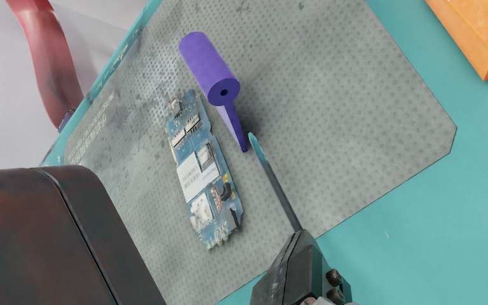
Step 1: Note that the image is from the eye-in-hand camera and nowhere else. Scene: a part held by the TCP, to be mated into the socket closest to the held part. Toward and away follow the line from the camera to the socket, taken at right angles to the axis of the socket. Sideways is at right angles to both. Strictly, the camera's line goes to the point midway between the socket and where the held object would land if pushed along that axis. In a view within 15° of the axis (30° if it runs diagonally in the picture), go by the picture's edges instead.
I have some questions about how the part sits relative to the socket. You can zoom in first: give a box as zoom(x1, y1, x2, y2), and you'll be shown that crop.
zoom(200, 70, 320, 190)
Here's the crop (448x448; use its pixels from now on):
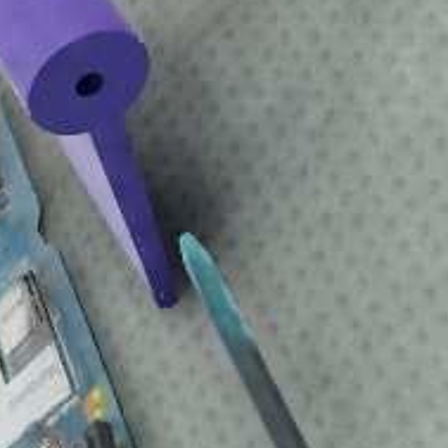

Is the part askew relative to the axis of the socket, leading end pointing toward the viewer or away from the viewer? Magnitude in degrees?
away, 4.2°

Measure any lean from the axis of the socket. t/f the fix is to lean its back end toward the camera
false

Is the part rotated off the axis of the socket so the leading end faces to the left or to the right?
right

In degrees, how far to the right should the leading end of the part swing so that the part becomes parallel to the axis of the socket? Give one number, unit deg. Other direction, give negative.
-4.6

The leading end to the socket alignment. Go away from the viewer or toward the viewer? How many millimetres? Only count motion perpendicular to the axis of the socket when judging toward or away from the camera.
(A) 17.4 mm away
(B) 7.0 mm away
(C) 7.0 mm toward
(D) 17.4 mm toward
C

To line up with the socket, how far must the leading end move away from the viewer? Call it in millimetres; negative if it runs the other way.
-7.0
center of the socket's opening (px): (89, 84)
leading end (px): (185, 238)
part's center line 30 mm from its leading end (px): (268, 402)
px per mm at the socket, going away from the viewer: 4.7
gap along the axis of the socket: 26.8 mm
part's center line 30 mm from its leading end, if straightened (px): (289, 399)
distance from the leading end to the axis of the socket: 7.0 mm
